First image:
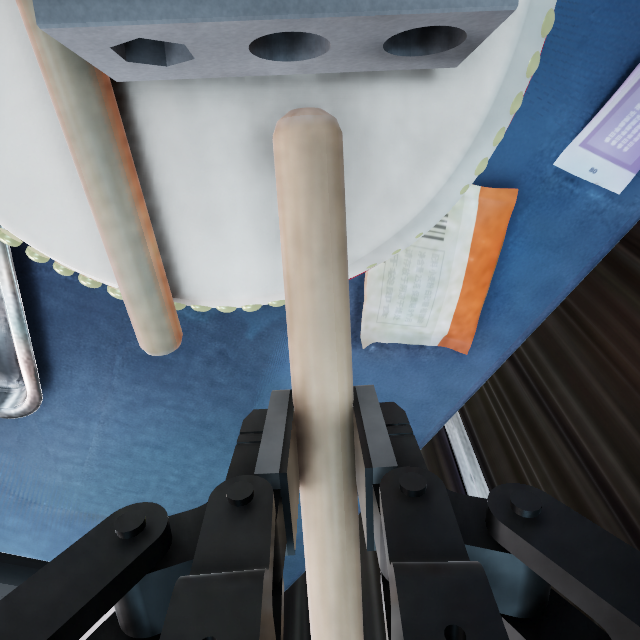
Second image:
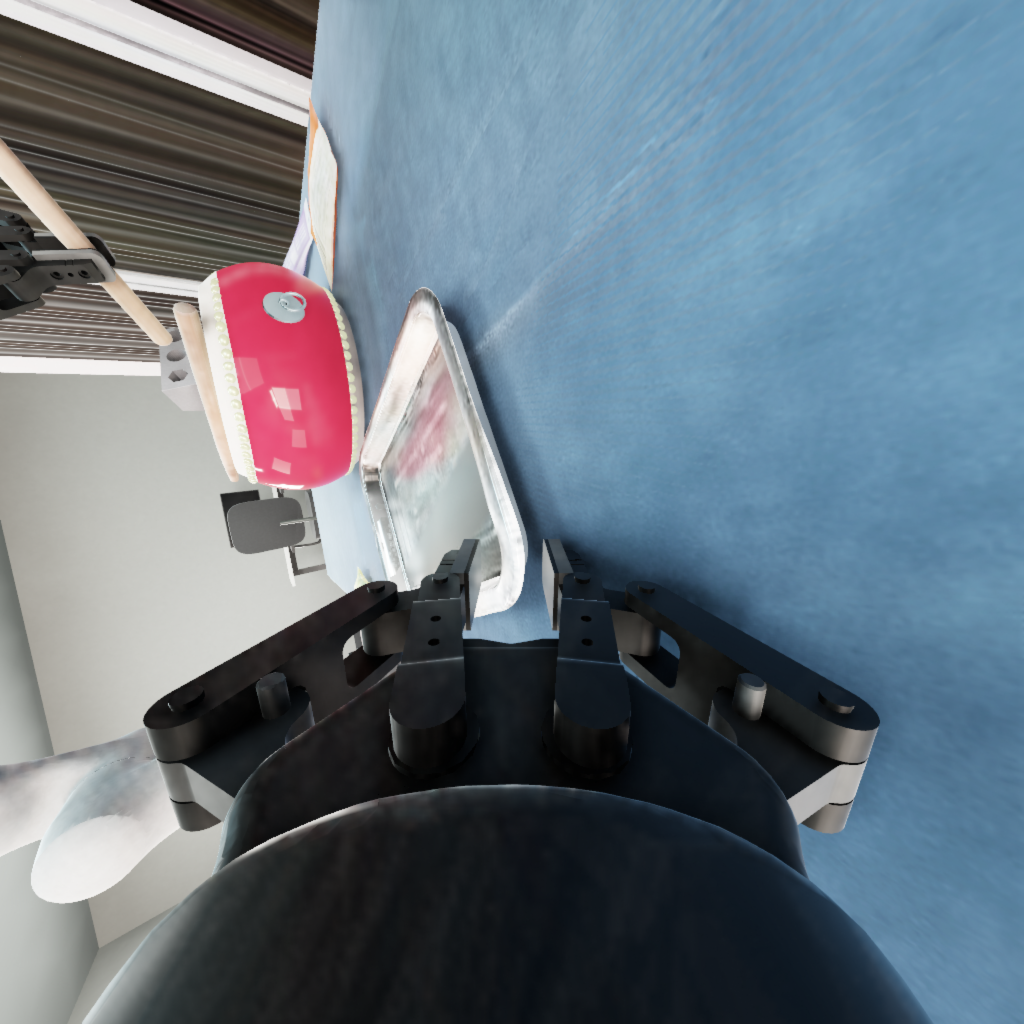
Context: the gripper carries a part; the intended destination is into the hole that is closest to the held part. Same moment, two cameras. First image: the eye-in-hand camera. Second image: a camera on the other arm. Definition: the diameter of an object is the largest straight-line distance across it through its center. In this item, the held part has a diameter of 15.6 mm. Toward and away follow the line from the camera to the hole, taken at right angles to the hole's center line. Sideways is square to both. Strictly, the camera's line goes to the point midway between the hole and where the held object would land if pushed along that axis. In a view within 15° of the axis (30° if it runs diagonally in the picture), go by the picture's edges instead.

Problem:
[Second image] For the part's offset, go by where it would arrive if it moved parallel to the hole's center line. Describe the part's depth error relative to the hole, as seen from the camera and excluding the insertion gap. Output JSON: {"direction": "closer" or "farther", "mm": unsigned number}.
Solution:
{"direction": "farther", "mm": 2.6}
